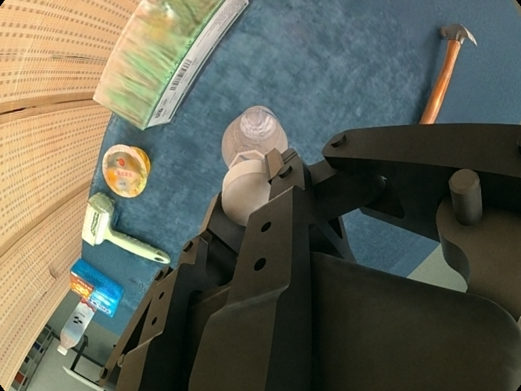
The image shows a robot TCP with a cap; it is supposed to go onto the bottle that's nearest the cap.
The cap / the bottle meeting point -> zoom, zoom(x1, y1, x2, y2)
zoom(200, 120, 300, 220)
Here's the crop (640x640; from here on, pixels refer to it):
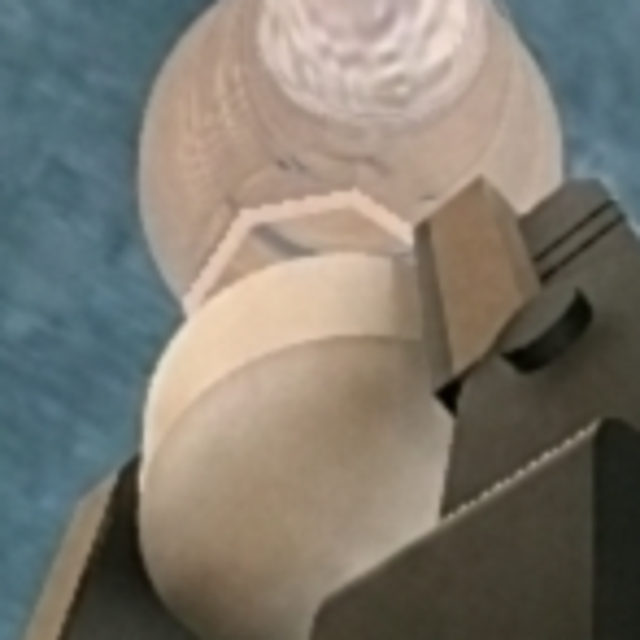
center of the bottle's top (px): (326, 329)
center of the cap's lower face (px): (337, 430)
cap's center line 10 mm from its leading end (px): (348, 501)
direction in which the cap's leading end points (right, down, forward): [-0.11, -0.55, 0.83]
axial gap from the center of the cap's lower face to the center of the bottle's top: 12.6 mm
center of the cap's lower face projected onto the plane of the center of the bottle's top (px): (344, 373)
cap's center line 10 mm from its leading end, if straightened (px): (332, 484)
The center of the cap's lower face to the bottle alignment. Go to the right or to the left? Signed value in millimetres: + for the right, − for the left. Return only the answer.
-2.0
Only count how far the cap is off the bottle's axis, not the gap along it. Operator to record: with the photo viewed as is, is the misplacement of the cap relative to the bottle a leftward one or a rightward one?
Rightward
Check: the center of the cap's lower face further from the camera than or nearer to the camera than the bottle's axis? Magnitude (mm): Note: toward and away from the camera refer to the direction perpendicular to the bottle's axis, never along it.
further, 3.9 mm
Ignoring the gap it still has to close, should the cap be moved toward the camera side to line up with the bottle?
Yes
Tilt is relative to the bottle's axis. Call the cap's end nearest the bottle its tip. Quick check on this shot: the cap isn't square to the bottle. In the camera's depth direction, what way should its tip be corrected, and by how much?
Away from the camera, 7°
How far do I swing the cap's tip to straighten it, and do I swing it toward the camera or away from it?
7°, away from the camera
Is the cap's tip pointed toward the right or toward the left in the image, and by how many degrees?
Toward the left, 8°
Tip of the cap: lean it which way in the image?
Right
